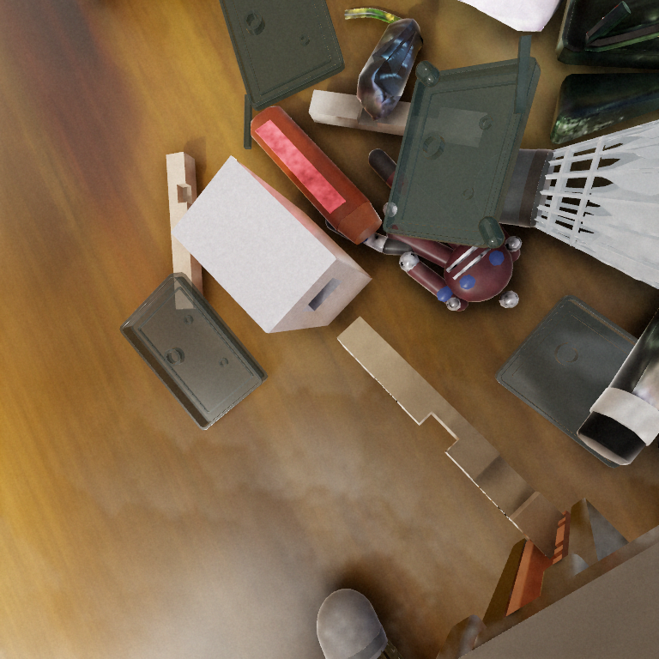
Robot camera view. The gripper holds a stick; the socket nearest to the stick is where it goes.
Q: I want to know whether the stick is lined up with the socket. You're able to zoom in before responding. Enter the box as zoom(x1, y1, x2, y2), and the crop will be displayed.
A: zoom(250, 230, 460, 440)
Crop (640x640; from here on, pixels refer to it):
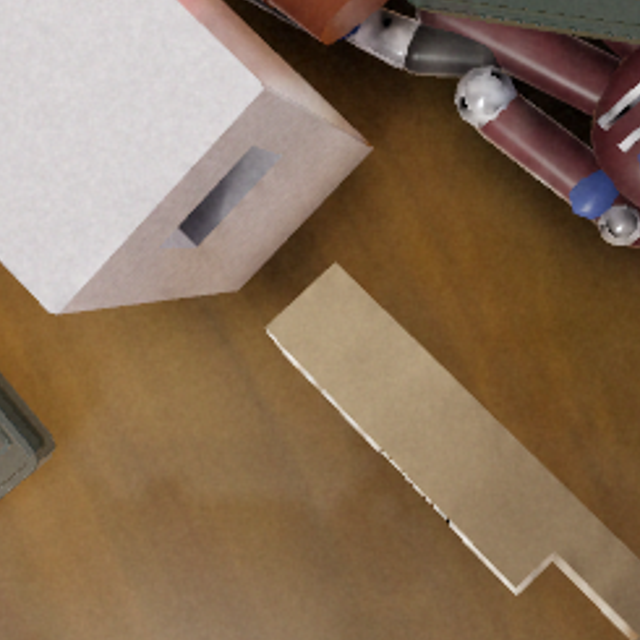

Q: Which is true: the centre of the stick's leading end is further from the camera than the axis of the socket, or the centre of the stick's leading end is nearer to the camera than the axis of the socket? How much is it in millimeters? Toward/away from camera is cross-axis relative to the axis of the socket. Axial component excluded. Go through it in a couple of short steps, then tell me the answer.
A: Leading end at (307, 308), socket at (223, 199)
Gap along the axis ≈ 15.1 mm
Pushed straight in, it lands at (202, 201)
Its miss has a component of 13.3 px nearer to the camera
Scale that way ≈ 2.18 px/mm
Offset = 13.3 / 2.18 = 6.1 mm
Final answer: 6.1 mm nearer

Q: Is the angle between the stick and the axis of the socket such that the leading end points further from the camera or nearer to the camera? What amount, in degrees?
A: 13 deg further

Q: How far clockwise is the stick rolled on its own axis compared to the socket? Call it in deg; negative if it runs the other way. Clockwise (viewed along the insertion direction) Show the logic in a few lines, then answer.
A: Across its leading end, its midline runs from (273, 340) to (342, 276)
Matched to the socket, that would run from (277, 342) to (339, 273)
So it's rolled about 15° clockwise
Final answer: 15

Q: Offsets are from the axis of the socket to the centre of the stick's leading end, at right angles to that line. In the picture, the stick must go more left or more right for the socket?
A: More right
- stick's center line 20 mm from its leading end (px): (452, 454)
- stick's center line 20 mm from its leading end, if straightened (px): (454, 455)
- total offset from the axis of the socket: 6.3 mm
